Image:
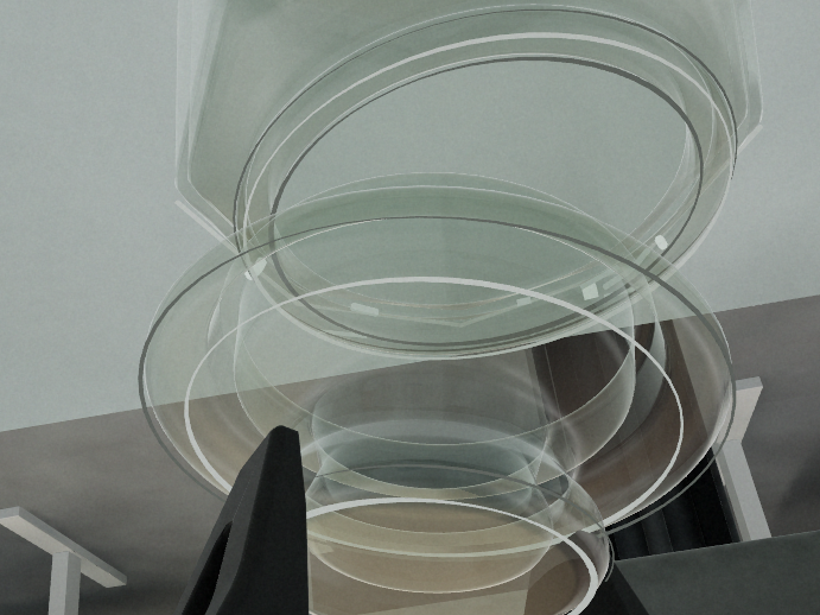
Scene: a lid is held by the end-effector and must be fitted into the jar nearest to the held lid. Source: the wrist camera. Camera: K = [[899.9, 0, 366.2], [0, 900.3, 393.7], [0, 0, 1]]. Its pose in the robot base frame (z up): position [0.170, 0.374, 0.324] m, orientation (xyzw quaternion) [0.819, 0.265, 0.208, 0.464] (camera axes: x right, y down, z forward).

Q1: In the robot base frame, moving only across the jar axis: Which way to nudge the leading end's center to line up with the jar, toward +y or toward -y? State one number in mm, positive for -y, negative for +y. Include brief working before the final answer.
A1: Move to the right ≈ 12.5 mm, along [0.64, 0.77, 0.00]
Move away from the viewer ≈ 1.7 mm, along [0.77, -0.64, 0.00]
y: 12.5 × 0.77 + 1.7 × -0.64 = 8.5 mm
So: -8.5

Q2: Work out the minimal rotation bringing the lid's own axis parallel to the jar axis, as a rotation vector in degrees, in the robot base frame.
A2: [-1, 12, 0]

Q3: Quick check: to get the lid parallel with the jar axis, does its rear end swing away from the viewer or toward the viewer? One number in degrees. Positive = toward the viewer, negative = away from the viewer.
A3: -9

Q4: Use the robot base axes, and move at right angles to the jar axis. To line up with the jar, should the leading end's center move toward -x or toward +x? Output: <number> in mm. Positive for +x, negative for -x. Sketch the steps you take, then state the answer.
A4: Move to the right ≈ 12.5 mm, along [0.64, 0.77, 0.00]
Move away from the viewer ≈ 1.7 mm, along [0.77, -0.64, 0.00]
x: 12.5 × 0.64 + 1.7 × 0.77 = 9.3 mm
So: +9.3

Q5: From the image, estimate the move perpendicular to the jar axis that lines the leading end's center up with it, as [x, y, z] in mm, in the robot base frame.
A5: [9.3, 8.5, 0.0]

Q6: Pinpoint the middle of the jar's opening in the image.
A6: (483, 230)

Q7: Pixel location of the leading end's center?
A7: (433, 333)

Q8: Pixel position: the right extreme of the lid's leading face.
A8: (653, 318)

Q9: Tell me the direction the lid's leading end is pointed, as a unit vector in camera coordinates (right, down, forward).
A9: [0.08, -0.81, 0.58]

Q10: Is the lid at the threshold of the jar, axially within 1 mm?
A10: no

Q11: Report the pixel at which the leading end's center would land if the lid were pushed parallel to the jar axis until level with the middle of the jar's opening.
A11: (418, 237)

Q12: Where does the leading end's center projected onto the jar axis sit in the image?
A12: (502, 326)

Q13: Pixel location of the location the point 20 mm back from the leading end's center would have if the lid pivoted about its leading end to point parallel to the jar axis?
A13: (448, 432)
